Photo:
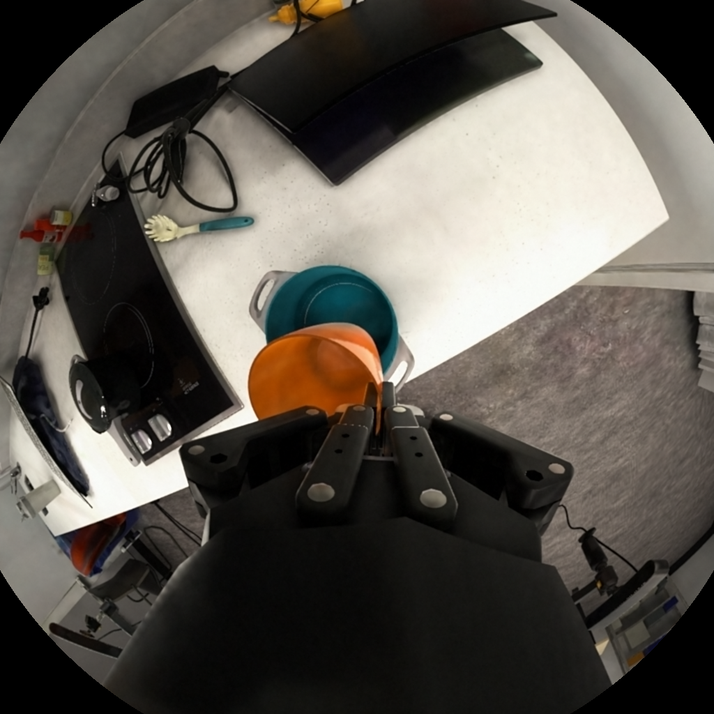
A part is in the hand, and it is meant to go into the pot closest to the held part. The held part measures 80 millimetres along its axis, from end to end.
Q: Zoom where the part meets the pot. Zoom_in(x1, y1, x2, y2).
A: zoom_in(230, 220, 490, 480)
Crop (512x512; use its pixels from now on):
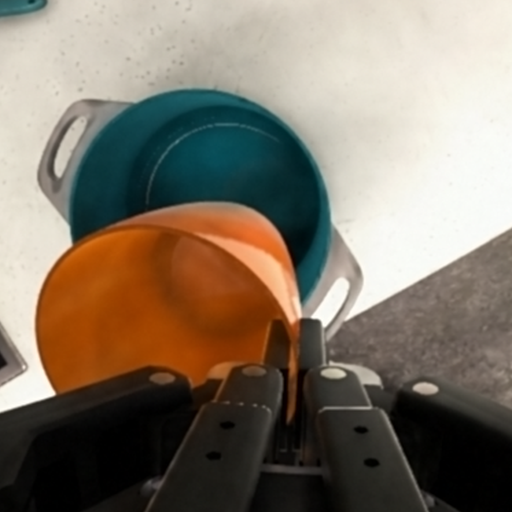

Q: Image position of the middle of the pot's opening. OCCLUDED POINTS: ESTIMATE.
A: (193, 226)

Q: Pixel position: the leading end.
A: (227, 262)

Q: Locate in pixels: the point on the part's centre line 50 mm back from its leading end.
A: (189, 316)

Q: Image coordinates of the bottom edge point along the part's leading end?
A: (229, 318)

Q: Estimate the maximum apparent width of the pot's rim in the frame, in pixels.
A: 261 px

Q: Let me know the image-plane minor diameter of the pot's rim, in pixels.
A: 250 px

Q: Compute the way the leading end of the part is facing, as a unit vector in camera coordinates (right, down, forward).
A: [0.21, -0.35, 0.91]

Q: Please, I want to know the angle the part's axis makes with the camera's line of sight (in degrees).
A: 24.7°

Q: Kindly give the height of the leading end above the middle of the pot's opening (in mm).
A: 11.0 mm

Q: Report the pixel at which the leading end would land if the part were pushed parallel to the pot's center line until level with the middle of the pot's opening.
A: (231, 256)

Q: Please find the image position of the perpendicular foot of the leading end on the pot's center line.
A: (187, 230)

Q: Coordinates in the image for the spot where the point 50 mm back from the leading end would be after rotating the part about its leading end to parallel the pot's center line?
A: (202, 299)

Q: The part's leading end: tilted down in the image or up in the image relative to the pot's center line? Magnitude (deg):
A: up, 7.0°

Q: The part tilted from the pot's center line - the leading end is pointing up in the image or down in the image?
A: up

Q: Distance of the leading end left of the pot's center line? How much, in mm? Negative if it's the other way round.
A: -16.0

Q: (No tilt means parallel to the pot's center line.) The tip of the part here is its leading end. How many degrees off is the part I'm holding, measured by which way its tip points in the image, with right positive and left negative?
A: 5.0°

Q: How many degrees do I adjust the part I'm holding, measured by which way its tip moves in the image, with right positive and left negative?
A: -5.0°

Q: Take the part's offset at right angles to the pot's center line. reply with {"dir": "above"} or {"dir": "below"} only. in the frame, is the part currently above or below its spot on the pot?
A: {"dir": "below"}

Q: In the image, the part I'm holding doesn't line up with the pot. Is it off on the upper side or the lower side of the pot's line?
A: lower

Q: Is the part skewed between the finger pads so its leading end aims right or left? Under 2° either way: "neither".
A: right

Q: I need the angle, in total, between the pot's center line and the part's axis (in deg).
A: 8.7°
